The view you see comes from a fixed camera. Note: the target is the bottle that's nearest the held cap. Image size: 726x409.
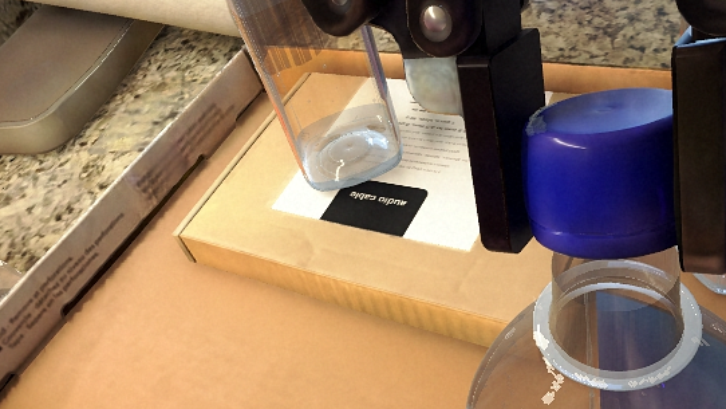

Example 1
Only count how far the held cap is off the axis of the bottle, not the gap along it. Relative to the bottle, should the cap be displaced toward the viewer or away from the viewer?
Toward the viewer
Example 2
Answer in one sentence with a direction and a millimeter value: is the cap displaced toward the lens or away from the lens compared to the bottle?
It is displaced 1.8 mm away from the lens.
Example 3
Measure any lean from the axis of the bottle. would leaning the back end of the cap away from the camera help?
no
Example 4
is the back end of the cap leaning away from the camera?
yes
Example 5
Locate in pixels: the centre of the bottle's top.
(613, 262)
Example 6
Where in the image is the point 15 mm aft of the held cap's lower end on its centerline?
(607, 146)
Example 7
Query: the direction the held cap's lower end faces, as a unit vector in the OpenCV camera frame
[0.23, 0.88, 0.41]
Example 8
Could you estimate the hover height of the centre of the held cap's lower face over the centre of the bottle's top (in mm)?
8.9
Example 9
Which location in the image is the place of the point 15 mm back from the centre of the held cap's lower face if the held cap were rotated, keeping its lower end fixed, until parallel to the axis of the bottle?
(613, 163)
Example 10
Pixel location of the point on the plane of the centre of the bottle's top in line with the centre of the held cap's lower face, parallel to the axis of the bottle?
(614, 255)
